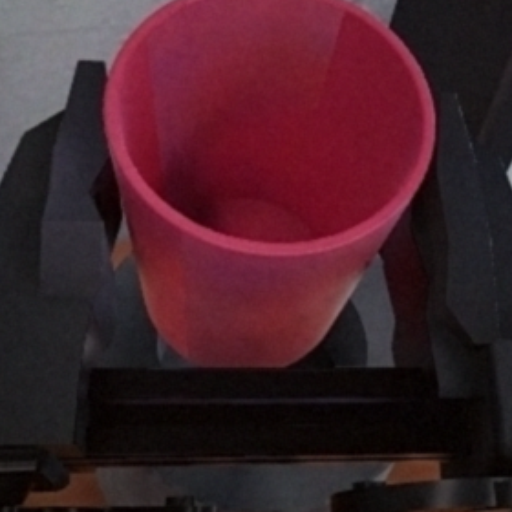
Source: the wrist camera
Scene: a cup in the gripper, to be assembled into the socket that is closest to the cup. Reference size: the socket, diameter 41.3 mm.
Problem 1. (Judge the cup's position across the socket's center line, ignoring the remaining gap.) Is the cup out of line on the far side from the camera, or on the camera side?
On the camera side, 3.8 mm.
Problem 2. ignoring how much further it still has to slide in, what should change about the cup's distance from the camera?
make it farther
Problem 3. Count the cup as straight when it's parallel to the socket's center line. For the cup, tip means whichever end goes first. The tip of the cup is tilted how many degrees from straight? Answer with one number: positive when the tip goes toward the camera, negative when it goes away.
-8°
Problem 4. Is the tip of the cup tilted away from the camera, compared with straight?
Yes
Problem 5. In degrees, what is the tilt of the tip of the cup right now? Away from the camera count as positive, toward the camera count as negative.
+8°
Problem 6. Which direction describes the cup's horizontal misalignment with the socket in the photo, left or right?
Left
